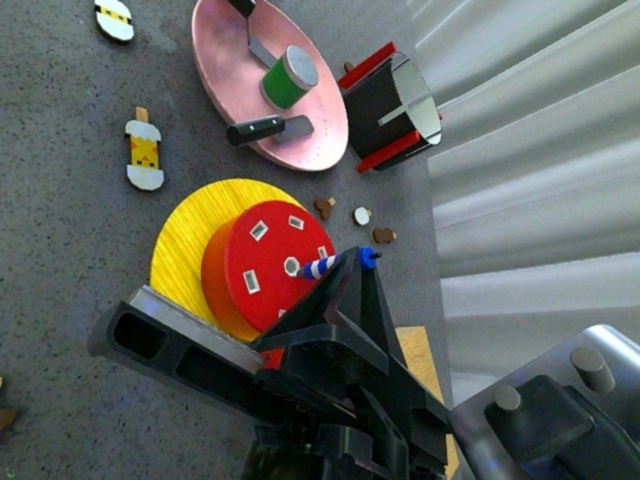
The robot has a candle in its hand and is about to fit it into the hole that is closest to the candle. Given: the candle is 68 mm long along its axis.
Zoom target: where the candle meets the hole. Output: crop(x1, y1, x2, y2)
crop(240, 230, 340, 330)
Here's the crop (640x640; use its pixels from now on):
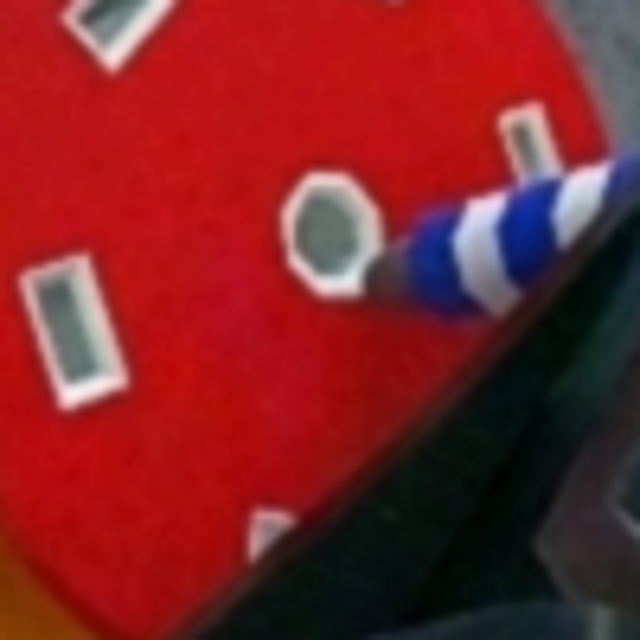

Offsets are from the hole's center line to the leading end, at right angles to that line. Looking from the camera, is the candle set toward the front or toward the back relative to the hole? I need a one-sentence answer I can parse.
It is set toward the front.

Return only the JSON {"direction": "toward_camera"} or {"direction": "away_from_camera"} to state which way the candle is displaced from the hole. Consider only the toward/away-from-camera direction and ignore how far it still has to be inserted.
{"direction": "toward_camera"}

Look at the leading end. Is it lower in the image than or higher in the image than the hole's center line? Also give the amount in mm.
lower, 6.6 mm

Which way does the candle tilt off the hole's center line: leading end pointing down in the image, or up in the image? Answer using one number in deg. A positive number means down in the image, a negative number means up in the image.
0

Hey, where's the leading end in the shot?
(379, 284)

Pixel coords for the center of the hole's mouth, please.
(334, 235)

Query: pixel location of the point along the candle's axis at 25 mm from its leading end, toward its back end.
(541, 244)

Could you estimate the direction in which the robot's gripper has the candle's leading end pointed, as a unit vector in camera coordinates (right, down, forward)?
[-0.70, 0.24, 0.68]

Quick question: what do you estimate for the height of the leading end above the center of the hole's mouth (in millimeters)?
8.7 mm

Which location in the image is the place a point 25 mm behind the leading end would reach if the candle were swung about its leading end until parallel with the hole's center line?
(539, 243)

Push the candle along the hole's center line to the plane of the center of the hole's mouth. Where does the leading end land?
(329, 296)
